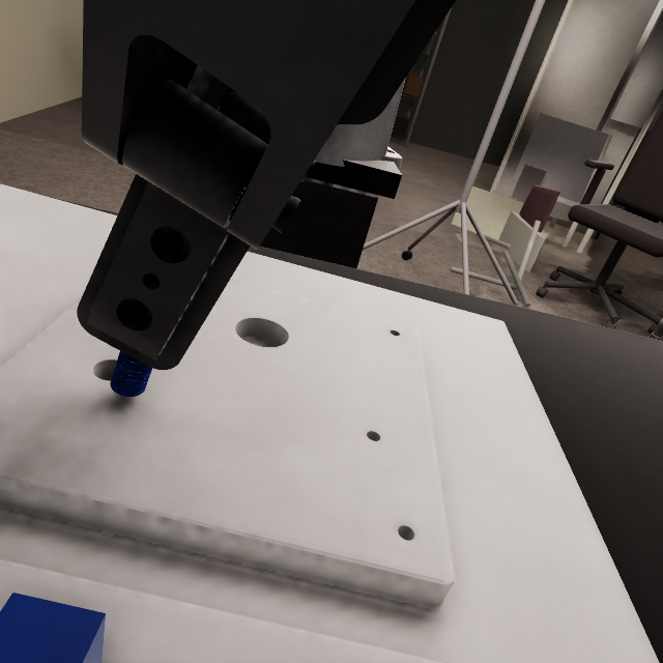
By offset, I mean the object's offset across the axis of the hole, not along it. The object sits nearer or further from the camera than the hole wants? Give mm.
Nearer, 11.0 mm.

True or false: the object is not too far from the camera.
True

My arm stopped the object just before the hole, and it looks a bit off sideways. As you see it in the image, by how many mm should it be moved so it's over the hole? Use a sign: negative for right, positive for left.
+3.9 mm

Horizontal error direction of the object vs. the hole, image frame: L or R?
R

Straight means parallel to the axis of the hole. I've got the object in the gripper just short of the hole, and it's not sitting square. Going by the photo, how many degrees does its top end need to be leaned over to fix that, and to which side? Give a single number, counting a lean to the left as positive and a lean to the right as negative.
9°

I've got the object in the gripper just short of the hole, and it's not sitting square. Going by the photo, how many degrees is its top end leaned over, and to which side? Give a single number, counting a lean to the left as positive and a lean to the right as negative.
-9°

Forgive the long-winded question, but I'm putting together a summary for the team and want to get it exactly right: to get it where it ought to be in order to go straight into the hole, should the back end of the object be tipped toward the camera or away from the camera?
Away

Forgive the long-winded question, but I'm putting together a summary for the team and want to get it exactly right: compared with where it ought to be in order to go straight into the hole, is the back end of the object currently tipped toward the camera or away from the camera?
Toward

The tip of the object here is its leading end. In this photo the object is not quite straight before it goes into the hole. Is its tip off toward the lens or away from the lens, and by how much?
Away from the lens, 4°
